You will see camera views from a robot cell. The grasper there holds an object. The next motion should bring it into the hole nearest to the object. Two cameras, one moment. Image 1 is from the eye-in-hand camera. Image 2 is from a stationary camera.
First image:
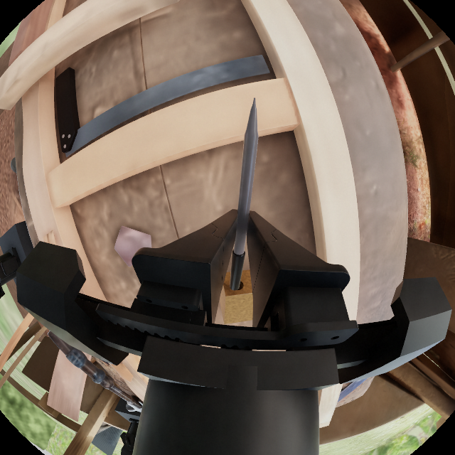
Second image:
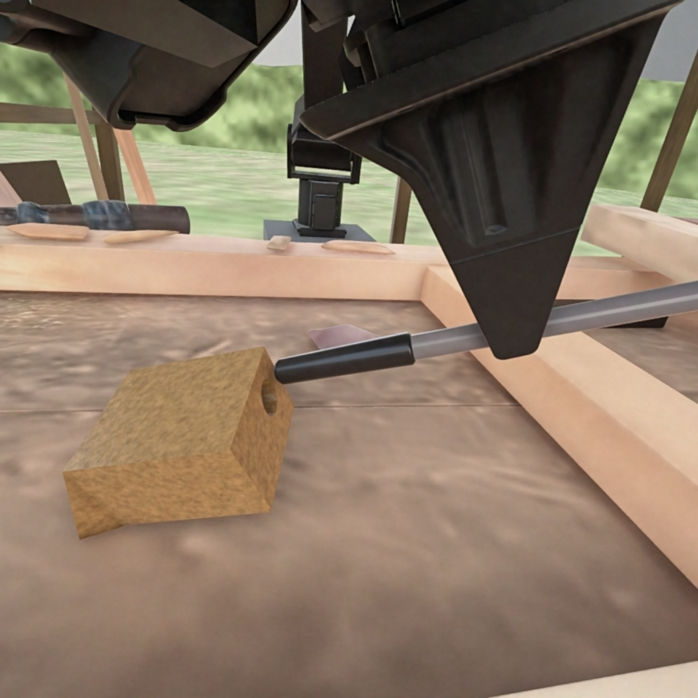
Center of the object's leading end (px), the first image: (234, 287)
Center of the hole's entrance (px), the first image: (237, 285)
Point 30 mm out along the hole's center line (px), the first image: (239, 261)
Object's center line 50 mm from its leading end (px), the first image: (239, 244)
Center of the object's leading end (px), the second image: (277, 372)
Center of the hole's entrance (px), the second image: (269, 396)
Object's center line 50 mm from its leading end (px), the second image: (435, 343)
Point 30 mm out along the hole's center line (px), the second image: (360, 383)
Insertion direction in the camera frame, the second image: [-0.96, 0.16, 0.22]
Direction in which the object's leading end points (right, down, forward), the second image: [-0.95, 0.18, 0.24]
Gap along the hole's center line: 4 mm
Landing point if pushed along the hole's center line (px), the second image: (265, 374)
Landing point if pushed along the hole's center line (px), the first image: (234, 290)

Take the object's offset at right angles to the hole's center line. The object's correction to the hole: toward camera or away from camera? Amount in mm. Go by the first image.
Away from camera, 7 mm.

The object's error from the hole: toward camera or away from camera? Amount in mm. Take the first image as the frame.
Toward camera, 7 mm.

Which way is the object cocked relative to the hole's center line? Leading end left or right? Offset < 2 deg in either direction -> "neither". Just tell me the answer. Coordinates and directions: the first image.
neither

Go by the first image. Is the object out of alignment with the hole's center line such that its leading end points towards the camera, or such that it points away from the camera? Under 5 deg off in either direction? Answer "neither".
neither

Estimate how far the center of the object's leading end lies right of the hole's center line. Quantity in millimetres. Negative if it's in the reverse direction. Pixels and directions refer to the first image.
-2

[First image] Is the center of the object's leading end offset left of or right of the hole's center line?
Left
